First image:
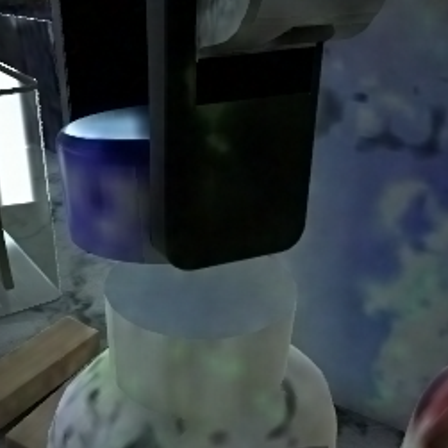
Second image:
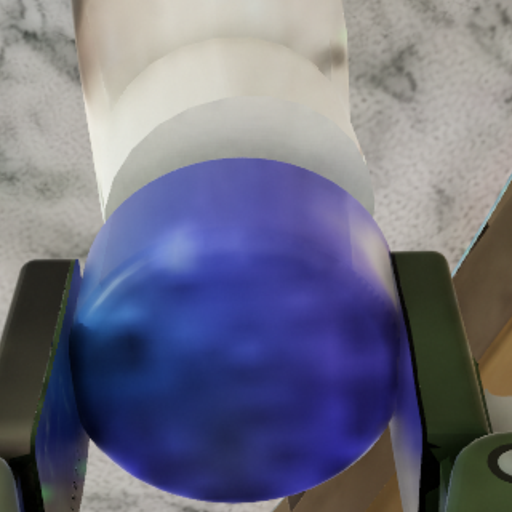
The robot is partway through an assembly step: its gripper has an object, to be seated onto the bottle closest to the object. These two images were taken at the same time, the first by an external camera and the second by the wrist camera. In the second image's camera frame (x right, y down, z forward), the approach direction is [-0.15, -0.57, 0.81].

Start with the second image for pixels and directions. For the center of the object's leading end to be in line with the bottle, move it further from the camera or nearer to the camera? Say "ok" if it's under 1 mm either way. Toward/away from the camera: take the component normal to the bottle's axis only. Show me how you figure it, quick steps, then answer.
The second image: leading end at (239, 296), bottle at (239, 222)
The first image: leading end at (182, 221), bottle at (199, 282)
Let g be the gap along the axis, d the offset away from the second image's camera, and s the offset to the right in the second image
s ≈ -2.2 mm
In the second image it looks 8.8 mm out along the axis: 0.53 g + 0.85 d + 0.01 s = 8.8
In the first image it looks 10.6 mm out along the axis: 0.86 g - 0.32 d - 0.41 s = 10.6
Solving: g = 12.3 mm, d = 2.7 mm
Final answer: Nearer
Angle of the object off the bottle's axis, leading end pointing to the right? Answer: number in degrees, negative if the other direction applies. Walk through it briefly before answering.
Leading end at (239, 296)
10 mm back along its center line: (239, 345)
If it were straight, that would be at (250, 344)
The difference has a component of 11.4 px to the left
At about 8.55 px/mm, that's 11.4 / 8.55 = 1.3 mm
Its back end leans asin(1.3 / 10) = 7° that way, so its leading end points to the right
Final answer: 7
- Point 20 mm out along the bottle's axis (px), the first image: (203, 180)
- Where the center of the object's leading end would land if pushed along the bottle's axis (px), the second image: (227, 243)
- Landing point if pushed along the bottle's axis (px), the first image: (181, 281)
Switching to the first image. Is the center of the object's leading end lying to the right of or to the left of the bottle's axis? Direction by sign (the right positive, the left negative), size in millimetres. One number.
-3.5
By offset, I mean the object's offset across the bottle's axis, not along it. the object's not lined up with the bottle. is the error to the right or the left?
to the left
